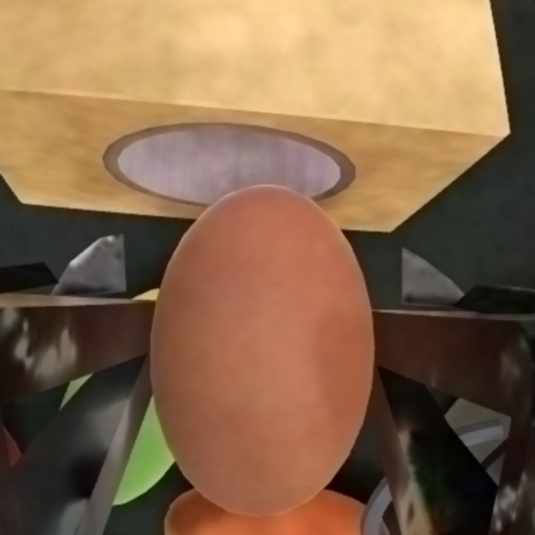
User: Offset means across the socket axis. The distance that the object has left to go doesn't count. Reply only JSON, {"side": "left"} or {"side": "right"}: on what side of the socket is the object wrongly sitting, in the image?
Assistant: {"side": "right"}

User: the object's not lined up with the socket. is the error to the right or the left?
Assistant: to the right

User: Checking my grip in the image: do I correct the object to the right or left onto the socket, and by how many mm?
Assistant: Left, 8.1 mm

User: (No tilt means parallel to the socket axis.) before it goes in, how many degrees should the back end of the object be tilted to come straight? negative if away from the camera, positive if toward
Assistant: -3°

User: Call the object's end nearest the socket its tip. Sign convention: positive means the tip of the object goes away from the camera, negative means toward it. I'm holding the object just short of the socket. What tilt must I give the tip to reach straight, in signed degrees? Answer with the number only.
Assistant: -3

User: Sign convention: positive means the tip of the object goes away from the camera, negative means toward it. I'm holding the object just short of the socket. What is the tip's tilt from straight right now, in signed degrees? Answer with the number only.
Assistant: 3
